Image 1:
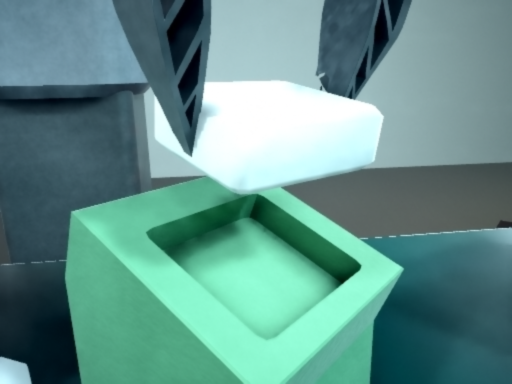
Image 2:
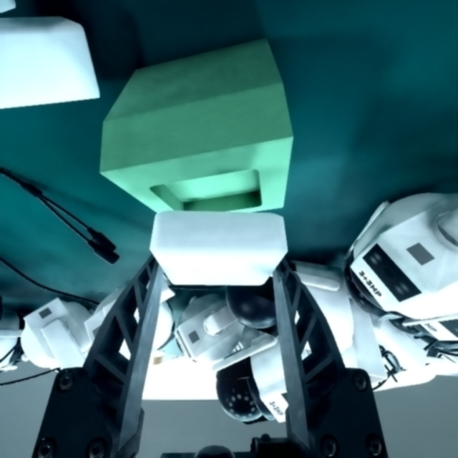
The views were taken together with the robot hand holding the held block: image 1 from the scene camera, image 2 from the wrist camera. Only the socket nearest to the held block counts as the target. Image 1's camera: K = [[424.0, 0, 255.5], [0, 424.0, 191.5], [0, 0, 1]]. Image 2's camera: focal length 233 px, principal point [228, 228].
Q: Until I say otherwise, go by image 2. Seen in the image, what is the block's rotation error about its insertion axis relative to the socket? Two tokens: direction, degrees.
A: clockwise 14
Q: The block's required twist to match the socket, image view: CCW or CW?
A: CCW
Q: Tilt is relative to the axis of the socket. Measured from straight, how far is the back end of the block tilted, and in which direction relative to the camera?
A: 12°, toward the camera
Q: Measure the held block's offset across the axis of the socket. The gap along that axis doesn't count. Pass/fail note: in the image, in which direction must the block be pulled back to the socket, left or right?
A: Left
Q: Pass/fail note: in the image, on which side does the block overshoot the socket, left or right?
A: Right
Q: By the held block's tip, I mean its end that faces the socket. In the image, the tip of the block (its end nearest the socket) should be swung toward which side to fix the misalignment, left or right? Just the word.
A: left
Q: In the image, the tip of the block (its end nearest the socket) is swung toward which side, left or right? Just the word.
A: right
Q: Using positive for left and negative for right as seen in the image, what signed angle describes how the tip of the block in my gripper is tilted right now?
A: -5°
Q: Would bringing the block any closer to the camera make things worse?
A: Yes
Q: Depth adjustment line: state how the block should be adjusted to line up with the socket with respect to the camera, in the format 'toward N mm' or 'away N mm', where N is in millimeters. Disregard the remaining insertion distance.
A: away 15.2 mm
